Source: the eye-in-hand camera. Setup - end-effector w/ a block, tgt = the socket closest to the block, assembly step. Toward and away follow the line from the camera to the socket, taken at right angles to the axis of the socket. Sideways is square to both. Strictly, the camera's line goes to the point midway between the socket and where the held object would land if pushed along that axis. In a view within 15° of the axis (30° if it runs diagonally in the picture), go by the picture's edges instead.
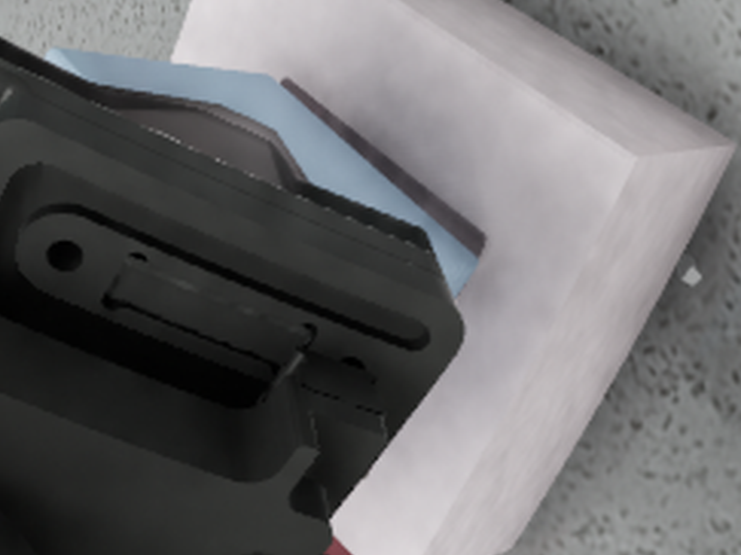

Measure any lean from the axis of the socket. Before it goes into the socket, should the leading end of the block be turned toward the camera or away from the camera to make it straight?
toward

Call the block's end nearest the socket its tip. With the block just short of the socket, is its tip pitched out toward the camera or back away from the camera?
Back away from the camera

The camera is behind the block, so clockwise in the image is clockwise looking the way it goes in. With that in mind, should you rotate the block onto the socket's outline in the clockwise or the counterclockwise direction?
Rotate it in the counterclockwise direction.
